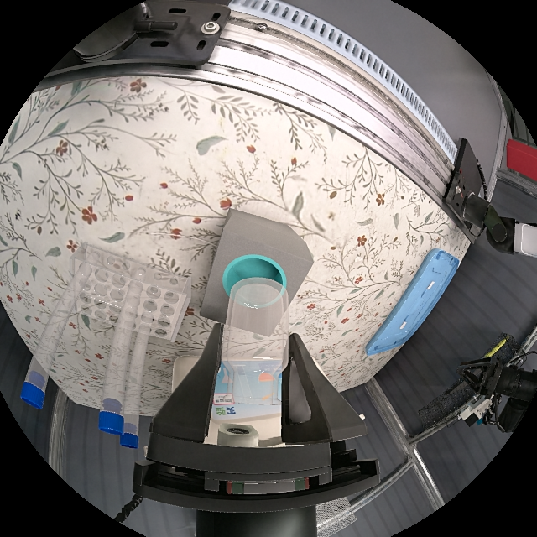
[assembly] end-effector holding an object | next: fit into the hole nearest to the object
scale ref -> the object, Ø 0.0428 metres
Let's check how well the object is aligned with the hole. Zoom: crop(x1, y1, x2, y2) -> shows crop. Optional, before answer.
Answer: crop(150, 220, 370, 440)
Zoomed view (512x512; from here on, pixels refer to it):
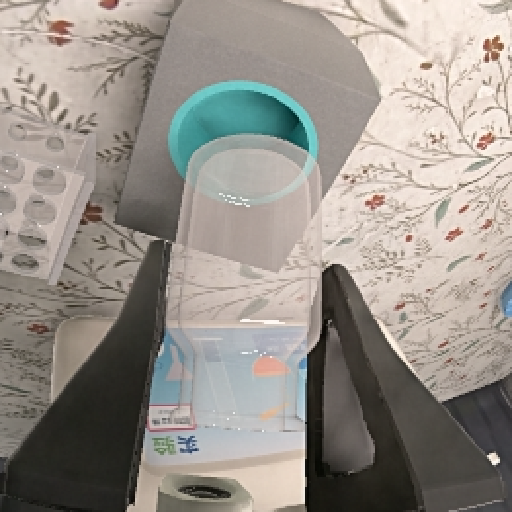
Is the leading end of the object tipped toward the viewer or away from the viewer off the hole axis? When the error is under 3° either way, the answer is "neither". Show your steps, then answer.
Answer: If it were straight, the object would be seen about 36° from end-on
It's seen about 59° from end-on
Its back end leans 59 - 36 = 23° away from the viewer, so its leading end points toward the viewer
=> Toward
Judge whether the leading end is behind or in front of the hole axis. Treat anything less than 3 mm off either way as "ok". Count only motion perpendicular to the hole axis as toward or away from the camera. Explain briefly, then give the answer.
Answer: Leading end at [254, 165], hole at [242, 148]
Gap along the axis ≈ 8.1 mm
Pushed straight in, it lands at [255, 151]
Its miss has a component of 1.5 px away from the viewer
Scale that way ≈ 2.44 px/mm
Offset = 1.5 / 2.44 = 0.6 mm
=> ok
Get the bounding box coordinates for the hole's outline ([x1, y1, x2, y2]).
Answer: [177, 89, 308, 198]
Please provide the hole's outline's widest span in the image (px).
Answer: 132
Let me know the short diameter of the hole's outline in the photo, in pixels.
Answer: 109
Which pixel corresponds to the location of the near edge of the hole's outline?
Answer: [247, 89]
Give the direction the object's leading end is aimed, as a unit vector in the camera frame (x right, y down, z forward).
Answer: [0.04, -0.79, 0.61]
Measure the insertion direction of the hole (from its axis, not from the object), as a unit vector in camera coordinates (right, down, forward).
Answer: [0.01, -0.50, 0.87]
